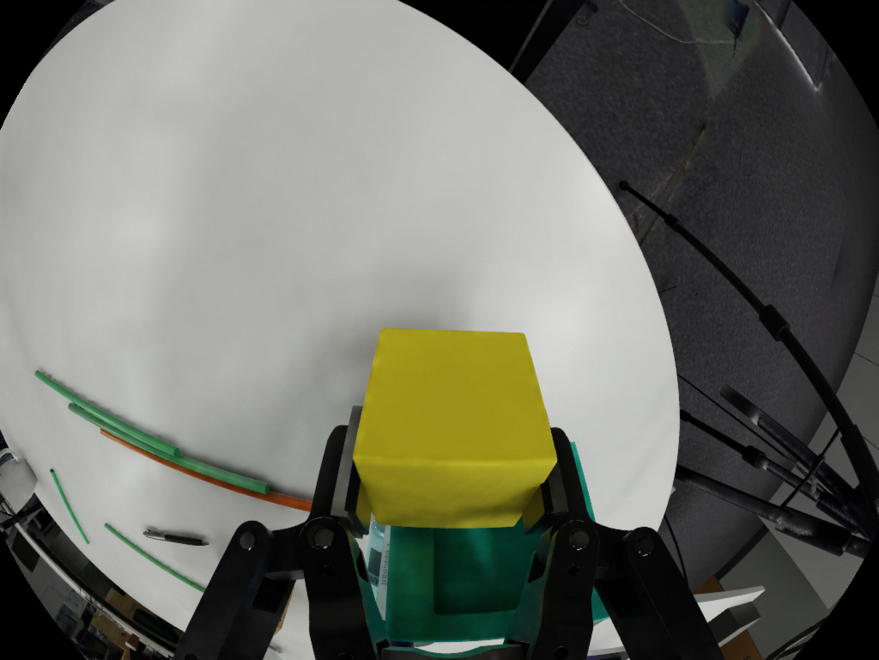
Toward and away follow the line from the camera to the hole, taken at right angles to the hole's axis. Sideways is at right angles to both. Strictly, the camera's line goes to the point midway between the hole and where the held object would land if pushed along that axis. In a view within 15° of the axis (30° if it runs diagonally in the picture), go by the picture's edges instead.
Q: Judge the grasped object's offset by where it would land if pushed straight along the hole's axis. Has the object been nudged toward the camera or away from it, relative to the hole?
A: Away from it

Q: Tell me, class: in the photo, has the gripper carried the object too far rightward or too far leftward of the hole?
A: It has carried it too far leftward.
